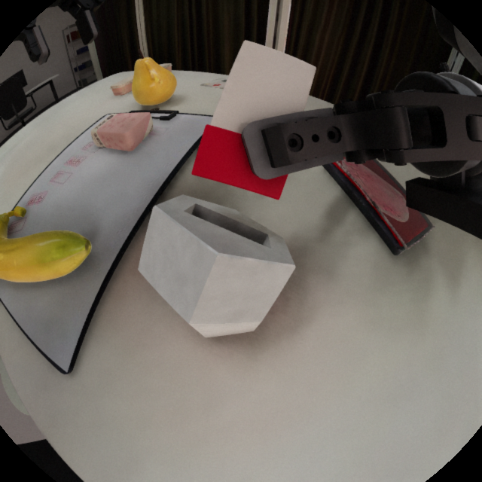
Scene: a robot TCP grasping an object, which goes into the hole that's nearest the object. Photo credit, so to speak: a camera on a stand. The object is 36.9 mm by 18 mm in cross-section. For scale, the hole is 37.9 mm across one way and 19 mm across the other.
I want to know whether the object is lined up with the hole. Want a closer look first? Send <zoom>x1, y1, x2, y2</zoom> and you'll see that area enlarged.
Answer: <zoom>140, 40, 430, 330</zoom>
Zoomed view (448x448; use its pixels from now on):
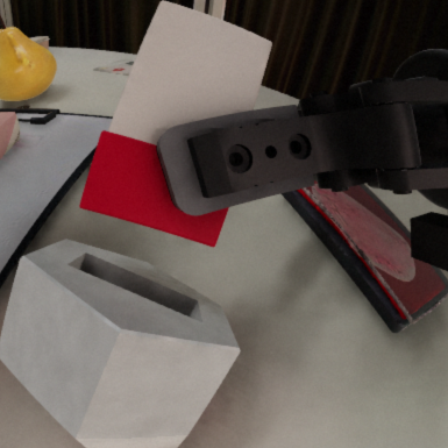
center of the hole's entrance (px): x=139, y=284
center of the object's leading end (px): x=146, y=223
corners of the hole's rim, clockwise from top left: x=67, y=264, x=86, y=252, x=197, y=300, x=203, y=322
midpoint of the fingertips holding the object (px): x=185, y=170
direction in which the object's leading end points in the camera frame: [-0.30, 0.89, 0.34]
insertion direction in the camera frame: [-0.40, 0.86, 0.32]
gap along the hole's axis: 16 mm
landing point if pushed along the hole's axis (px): x=124, y=274

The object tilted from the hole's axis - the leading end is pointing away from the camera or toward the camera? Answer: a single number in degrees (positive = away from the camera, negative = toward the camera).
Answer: 1

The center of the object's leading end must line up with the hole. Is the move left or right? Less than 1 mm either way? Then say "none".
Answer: right

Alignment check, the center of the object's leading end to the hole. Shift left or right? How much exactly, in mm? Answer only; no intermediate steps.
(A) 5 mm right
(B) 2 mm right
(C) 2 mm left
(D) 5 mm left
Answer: A

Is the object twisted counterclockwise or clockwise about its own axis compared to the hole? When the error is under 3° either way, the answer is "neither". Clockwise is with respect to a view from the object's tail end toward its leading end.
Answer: counterclockwise

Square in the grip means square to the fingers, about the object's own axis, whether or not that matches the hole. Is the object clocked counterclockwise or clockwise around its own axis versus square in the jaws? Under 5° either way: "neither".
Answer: neither

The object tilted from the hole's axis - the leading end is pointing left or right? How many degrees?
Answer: right, 6°

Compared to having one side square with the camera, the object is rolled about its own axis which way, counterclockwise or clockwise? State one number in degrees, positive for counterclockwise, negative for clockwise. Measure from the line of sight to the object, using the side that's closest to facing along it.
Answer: 5

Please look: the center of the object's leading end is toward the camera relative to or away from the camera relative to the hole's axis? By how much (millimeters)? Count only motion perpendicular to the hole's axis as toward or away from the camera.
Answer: away, 4 mm

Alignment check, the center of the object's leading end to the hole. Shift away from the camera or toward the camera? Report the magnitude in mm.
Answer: toward, 4 mm
